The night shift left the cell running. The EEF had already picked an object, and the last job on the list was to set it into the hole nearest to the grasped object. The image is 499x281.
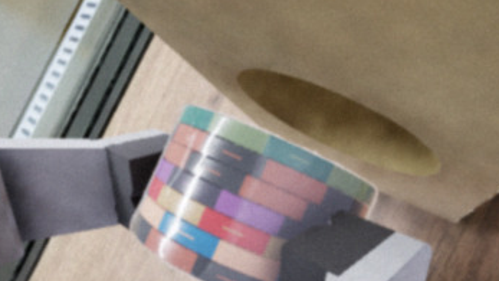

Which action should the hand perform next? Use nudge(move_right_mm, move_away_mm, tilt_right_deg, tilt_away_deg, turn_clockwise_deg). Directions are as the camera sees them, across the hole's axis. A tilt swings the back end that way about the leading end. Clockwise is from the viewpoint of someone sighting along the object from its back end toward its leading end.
nudge(7.7, -1.6, -2, -2, 0)

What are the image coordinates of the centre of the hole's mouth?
(335,128)

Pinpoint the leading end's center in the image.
(284,148)

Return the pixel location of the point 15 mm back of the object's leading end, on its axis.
(253,217)

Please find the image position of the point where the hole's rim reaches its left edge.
(237,81)

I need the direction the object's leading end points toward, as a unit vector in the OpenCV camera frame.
[0.40, -0.92, 0.01]

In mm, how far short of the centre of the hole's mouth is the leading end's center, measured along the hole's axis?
7.6 mm

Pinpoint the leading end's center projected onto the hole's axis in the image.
(319,163)

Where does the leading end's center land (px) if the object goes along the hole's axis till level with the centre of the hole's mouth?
(300,113)

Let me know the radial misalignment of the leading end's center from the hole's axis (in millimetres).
7.8
